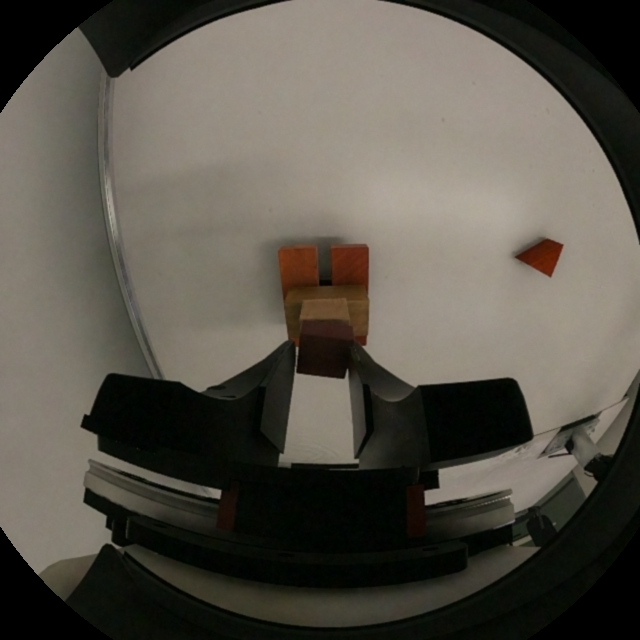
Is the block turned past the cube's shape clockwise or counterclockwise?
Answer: clockwise
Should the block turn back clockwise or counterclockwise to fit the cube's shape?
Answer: counterclockwise
